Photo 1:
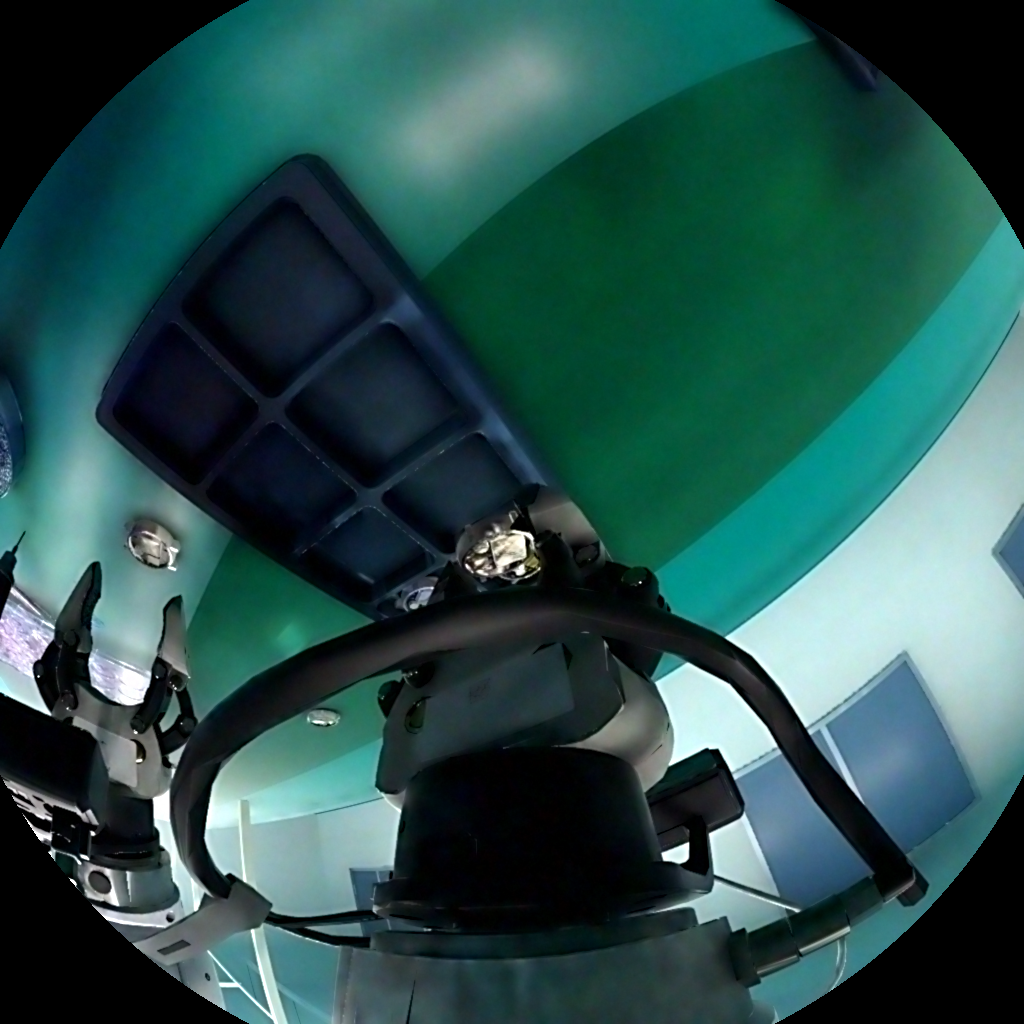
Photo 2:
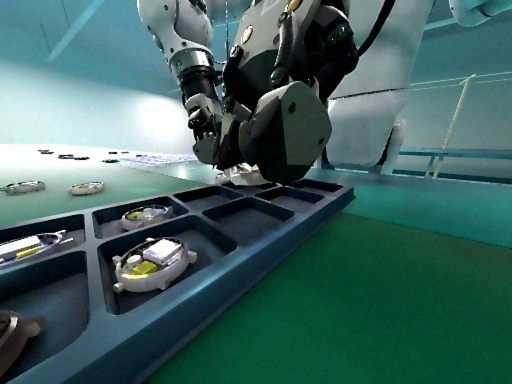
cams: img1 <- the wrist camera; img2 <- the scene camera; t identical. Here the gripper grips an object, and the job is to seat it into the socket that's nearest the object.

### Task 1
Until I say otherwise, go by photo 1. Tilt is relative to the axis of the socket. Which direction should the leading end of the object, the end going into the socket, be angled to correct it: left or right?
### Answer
right
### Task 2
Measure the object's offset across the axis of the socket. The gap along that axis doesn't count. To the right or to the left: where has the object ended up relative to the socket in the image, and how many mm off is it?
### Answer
To the right, 10.7 mm
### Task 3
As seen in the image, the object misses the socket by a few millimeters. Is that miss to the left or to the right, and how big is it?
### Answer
To the right, 10.7 mm
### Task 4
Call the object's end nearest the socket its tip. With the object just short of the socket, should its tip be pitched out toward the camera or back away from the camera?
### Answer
Back away from the camera
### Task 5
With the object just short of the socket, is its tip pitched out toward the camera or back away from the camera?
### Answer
Out toward the camera
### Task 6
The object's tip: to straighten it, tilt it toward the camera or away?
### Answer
Away, by 8°.
